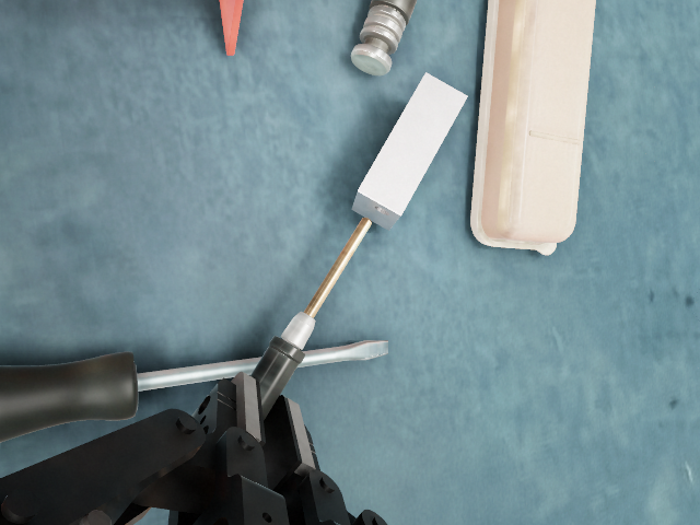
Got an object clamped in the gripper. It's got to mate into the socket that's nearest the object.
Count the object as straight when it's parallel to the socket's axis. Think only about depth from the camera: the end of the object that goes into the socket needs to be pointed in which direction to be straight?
Toward the camera

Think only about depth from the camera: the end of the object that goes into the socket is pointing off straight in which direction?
Away from the camera

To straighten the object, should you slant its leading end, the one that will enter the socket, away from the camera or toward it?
toward

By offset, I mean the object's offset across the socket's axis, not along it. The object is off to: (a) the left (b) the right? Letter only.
a

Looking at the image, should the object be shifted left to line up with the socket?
No

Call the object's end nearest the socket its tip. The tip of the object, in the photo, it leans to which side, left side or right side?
right

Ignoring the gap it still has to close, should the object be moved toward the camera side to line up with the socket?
Yes

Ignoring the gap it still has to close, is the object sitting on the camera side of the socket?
No
